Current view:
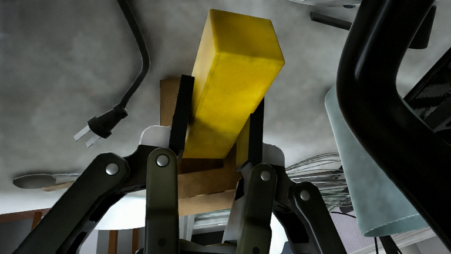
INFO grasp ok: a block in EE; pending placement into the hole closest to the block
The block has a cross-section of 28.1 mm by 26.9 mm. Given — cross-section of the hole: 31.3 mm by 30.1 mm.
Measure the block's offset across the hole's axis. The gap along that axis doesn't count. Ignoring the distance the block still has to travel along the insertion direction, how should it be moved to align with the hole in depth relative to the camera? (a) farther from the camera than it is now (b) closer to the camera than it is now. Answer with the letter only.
b
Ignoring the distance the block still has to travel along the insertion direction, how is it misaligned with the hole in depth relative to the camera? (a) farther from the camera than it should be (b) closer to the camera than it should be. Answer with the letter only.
a
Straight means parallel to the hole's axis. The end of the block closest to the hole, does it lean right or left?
It leans left.
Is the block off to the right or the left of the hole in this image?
The right
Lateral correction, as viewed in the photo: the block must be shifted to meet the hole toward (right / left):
Left
